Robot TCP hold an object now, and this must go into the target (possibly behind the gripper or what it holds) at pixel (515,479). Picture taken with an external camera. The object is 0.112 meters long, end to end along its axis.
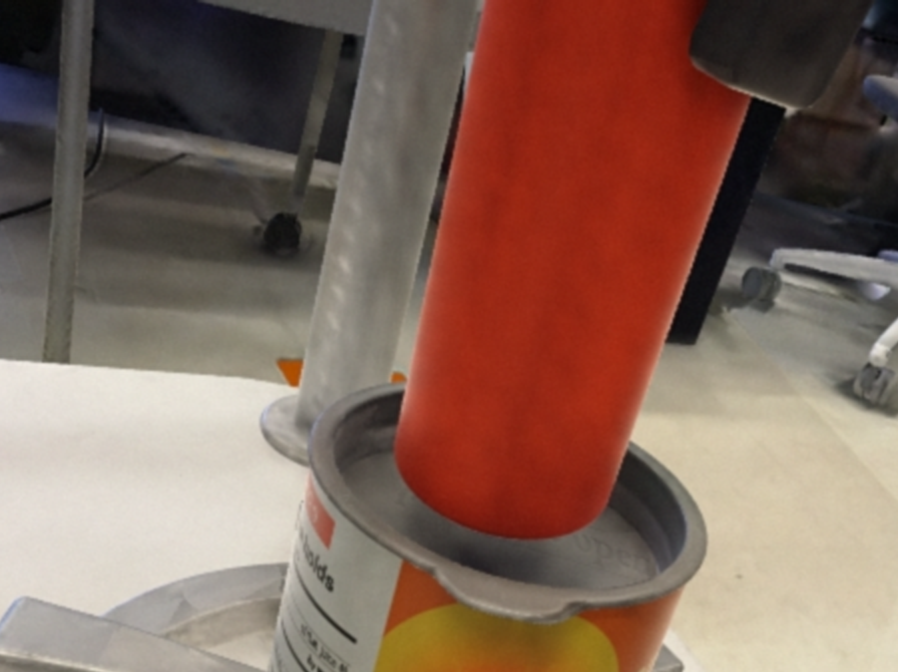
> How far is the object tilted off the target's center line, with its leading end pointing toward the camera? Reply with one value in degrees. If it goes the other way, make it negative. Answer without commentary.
-7

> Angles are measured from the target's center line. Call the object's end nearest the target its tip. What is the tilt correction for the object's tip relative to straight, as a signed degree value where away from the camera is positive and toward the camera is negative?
-7°

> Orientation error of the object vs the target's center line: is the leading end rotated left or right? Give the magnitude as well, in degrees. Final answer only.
right, 2 degrees

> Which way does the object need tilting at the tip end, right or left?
Left

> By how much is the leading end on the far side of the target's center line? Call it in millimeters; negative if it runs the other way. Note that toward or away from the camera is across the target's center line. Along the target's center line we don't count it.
-4.9

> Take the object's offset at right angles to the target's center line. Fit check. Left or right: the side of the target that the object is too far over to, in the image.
Left

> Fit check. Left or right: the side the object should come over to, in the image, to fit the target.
Right
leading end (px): (501, 473)
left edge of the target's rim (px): (339, 422)
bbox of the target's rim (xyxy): [334, 390, 685, 592]
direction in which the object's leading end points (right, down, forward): [-0.27, 0.78, 0.56]
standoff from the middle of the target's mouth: 3.0 mm
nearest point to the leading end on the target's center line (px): (520, 464)
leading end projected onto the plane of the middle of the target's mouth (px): (496, 489)
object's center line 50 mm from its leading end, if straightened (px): (600, 167)
